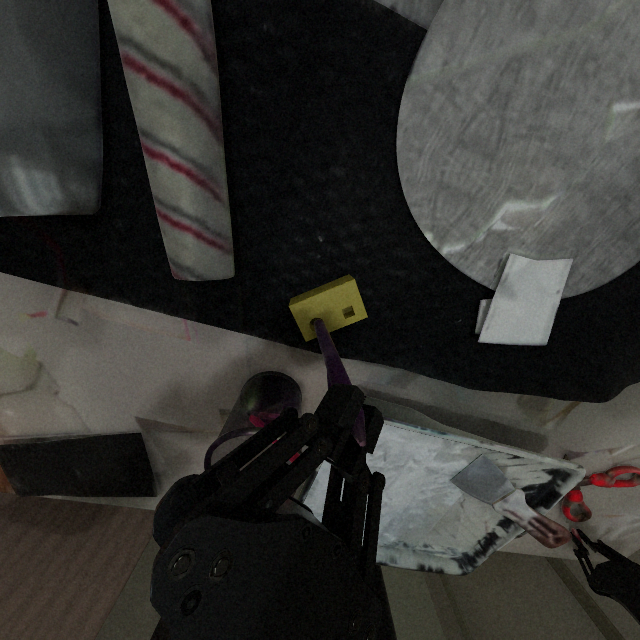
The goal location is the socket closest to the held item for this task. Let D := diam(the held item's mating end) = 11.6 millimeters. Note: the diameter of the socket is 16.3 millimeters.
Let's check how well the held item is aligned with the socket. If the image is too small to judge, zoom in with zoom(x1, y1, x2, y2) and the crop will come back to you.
zoom(270, 250, 370, 350)
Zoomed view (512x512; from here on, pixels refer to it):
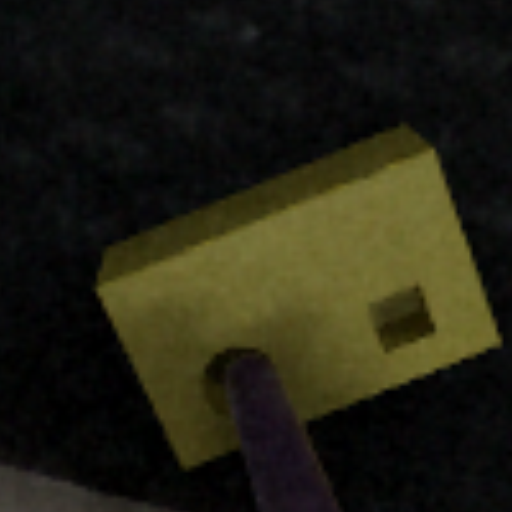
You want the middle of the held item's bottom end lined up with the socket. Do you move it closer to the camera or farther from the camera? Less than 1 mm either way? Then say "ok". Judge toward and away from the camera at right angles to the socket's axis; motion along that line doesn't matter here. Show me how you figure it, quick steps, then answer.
Leading end at (250, 376), socket at (240, 383)
Gap along the axis ≈ 1.6 mm
Pushed straight in, it lands at (249, 373)
Its miss has a component of 9.5 px closer to the camera
Scale that way ≈ 4.59 px/mm
Offset = 9.5 / 4.59 = 2.1 mm
Final answer: farther
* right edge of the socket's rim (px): (280, 378)
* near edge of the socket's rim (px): (236, 346)
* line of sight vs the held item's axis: 22°
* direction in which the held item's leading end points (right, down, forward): [-0.12, -0.34, 0.93]
